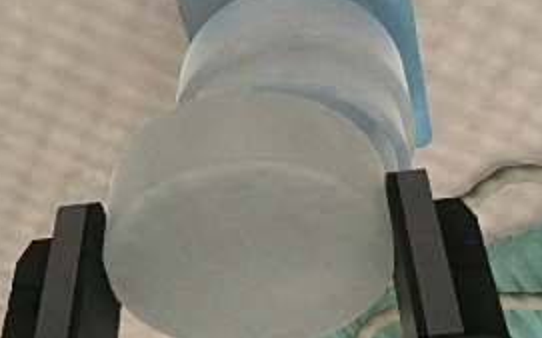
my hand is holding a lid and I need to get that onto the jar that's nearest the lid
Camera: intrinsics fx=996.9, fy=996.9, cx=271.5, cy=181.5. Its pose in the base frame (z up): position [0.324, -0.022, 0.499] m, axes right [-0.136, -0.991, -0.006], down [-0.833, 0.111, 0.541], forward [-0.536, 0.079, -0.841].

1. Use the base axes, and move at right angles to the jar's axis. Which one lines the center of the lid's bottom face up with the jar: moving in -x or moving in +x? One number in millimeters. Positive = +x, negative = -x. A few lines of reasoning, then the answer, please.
Move right ≈ 8.6 mm, along [-0.15, -0.99, 0.00]
Move away from the camera ≈ 3.1 mm, along [-0.99, 0.15, 0.00]
x: 8.6 × -0.15 + 3.1 × -0.99 = -4.4 mm
Answer: -4.4

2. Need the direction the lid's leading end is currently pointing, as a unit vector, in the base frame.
[0.23, 0.01, -0.97]

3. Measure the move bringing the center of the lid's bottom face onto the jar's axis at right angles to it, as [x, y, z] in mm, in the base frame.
[-4.3, -8.1, 0.0]

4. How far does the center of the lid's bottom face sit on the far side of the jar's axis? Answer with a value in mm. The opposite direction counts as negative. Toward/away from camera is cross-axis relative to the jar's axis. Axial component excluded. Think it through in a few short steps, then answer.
Leading end at (248, 192), jar at (294, 186)
Gap along the axis ≈ 6.9 mm
Pushed straight on, it lands at (249, 172)
Its miss has a component of 13.5 px toward the camera
Scale that way ≈ 4.41 px/mm
Offset = 13.5 / 4.41 = 3.1 mm
Answer: -3.1

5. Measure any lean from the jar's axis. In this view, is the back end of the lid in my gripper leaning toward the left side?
No

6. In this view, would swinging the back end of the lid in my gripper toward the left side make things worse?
No

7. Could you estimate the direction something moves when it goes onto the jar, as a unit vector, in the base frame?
[0.00, 0.00, -1.00]

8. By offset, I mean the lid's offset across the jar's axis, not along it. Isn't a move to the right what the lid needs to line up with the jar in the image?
Yes

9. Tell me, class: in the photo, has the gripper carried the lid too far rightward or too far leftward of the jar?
It has carried it too far leftward.

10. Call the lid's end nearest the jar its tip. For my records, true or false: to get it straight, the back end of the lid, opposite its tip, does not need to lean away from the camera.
True

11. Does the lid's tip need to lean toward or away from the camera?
It needs to lean away from the camera.

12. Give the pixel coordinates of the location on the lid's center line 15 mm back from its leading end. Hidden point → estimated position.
(250, 254)

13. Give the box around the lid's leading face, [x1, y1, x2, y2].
[110, 88, 384, 278]

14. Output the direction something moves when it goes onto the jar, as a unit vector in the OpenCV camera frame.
[0.01, -0.54, 0.84]
